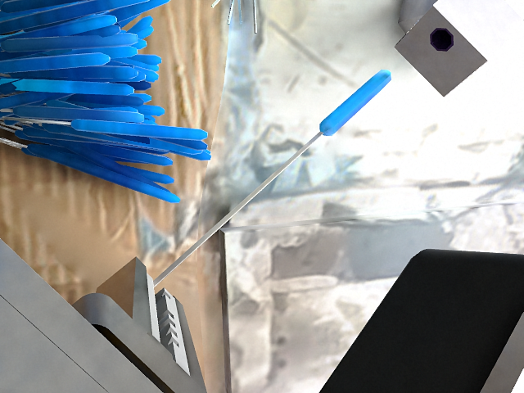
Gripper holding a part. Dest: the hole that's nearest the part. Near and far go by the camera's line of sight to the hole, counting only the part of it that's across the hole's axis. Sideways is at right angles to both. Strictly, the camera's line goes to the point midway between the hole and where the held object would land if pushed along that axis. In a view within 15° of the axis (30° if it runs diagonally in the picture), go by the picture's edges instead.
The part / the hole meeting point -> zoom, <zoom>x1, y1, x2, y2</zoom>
<zoom>350, 0, 500, 150</zoom>
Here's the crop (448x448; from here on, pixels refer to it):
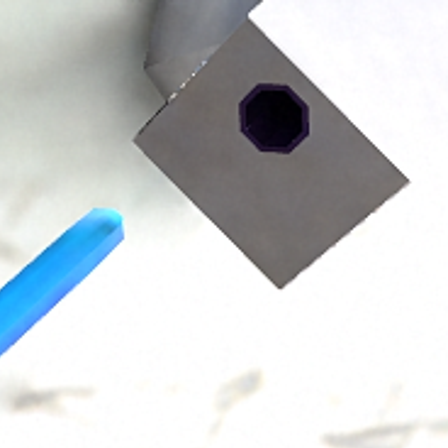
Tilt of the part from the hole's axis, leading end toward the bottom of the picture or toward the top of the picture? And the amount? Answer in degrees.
Down, 1 deg
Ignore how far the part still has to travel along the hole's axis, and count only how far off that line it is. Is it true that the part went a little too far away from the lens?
Yes
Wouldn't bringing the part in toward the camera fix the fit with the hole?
Yes
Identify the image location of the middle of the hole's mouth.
(273, 118)
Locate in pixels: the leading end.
(113, 220)
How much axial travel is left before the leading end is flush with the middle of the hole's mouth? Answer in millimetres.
31.2 mm
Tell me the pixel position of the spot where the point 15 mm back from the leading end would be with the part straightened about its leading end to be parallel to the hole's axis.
(54, 275)
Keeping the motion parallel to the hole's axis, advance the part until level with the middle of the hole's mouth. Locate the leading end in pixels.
(222, 118)
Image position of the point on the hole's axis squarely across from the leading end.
(167, 223)
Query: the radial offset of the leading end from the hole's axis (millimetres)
7.3 mm
